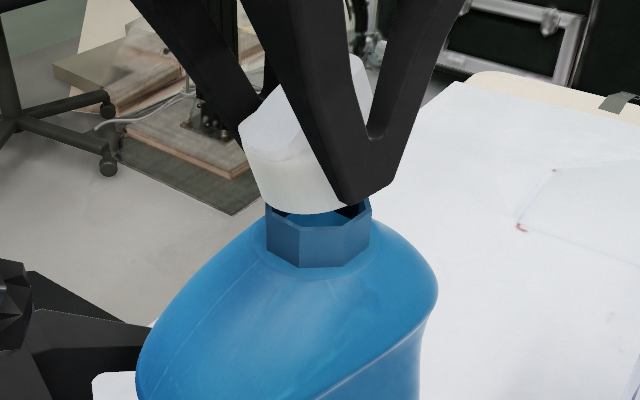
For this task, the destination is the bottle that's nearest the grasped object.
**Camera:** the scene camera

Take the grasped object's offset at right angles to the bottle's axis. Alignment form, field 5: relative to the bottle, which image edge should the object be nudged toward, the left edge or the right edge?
Left edge

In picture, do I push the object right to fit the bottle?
No

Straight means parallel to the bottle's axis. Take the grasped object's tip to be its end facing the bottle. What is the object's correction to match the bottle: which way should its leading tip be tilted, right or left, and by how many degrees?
Left, 15 degrees

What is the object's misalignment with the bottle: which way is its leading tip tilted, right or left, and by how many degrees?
Right, 15 degrees

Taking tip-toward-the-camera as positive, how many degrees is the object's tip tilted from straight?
-5 degrees

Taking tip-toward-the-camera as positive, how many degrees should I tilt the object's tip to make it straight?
5 degrees

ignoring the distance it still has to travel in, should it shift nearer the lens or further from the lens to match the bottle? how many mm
nearer the lens, 4.6 mm

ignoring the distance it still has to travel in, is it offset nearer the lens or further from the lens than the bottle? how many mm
further from the lens, 4.6 mm
